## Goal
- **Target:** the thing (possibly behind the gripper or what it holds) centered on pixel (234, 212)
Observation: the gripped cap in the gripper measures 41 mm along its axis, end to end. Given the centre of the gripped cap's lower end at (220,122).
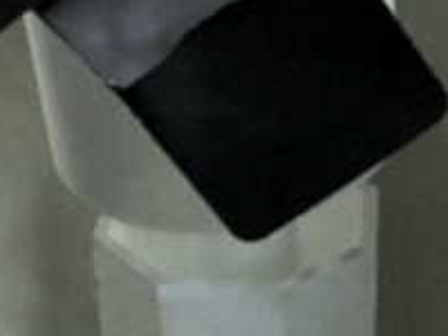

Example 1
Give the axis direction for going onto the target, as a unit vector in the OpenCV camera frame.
[0.16, 0.87, 0.47]

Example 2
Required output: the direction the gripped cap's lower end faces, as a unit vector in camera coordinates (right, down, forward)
[0.26, 0.78, 0.57]

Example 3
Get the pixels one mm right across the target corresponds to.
9.9

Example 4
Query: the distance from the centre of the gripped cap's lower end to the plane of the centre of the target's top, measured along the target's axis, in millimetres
8

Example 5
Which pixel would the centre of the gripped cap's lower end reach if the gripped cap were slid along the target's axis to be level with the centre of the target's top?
(222,186)

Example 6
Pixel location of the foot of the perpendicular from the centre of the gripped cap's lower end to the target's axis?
(231,147)

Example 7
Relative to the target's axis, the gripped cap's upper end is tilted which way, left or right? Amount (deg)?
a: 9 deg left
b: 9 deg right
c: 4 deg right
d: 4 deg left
d

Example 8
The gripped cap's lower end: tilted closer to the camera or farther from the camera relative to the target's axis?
Farther

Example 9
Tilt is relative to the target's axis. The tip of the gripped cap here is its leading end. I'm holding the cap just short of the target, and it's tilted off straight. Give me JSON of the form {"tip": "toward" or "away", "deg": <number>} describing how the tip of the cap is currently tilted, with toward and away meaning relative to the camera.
{"tip": "away", "deg": 8}

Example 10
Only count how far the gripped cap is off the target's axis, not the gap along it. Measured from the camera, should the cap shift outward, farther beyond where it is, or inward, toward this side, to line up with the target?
Inward

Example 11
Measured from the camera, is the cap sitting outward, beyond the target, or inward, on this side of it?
Outward
